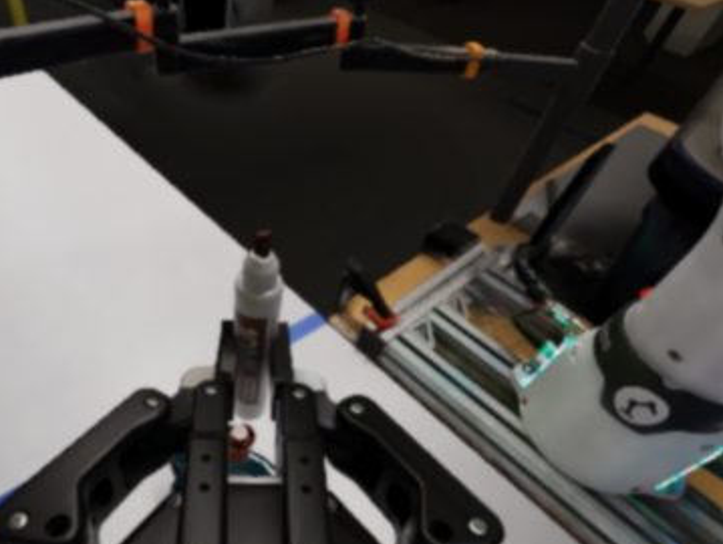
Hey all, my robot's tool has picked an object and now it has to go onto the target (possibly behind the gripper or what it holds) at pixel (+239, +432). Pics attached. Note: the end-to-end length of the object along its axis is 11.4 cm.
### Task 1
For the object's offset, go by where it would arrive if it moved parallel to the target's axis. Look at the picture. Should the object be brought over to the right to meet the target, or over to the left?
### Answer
left
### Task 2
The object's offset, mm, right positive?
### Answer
3.4 mm
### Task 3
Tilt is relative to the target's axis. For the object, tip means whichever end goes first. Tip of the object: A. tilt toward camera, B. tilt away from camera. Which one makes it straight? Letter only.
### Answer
A
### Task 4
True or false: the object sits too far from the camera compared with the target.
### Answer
True
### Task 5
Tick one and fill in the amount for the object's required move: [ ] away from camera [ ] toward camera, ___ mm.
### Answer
Toward camera, 2.2 mm
